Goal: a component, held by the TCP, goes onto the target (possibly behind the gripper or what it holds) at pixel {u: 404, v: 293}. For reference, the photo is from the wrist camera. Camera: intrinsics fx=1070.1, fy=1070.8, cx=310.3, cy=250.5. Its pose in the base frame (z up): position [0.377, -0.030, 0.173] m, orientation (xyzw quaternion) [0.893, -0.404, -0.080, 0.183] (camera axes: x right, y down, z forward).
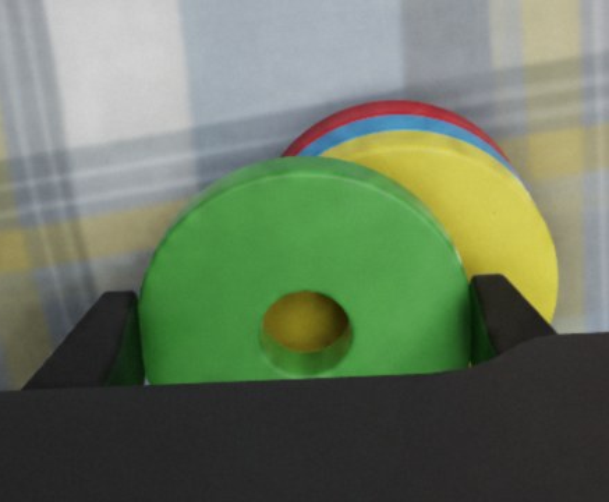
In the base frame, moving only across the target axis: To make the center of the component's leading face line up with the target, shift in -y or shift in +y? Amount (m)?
-y, 0.0109 m

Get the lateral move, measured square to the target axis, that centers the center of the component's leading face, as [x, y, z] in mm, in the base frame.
[8.8, -10.9, 0.0]

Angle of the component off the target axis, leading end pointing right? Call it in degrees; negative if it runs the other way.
0

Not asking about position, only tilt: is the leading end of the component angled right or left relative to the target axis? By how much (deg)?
0°

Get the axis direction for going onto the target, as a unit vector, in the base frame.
[0.00, 0.00, -1.00]

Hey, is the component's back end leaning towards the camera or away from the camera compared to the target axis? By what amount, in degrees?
Towards, 3°

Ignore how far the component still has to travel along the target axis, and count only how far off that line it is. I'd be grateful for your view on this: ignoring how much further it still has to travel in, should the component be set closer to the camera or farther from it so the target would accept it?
farther

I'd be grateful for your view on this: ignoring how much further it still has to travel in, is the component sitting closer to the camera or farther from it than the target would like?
closer
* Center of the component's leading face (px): [306, 311]
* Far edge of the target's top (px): [415, 427]
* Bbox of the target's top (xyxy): [249, 145, 560, 426]
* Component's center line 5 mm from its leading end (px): [305, 326]
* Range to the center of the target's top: 15.3 cm
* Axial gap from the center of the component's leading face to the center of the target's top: 0.0066 m
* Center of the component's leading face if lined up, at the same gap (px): [408, 314]
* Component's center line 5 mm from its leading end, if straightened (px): [306, 327]
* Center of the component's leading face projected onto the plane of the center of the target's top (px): [305, 290]
